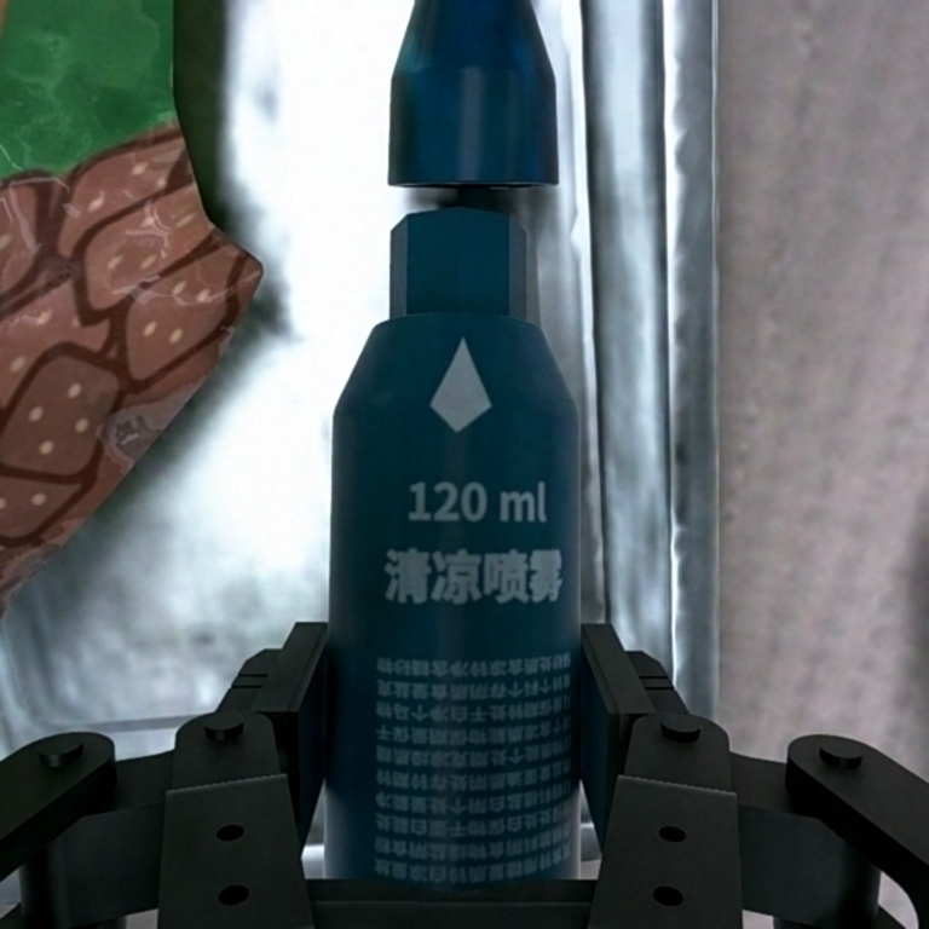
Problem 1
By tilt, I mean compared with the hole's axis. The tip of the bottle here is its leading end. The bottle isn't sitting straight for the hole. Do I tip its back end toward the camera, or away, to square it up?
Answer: Away

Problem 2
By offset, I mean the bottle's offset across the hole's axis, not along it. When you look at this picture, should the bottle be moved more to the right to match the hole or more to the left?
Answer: right
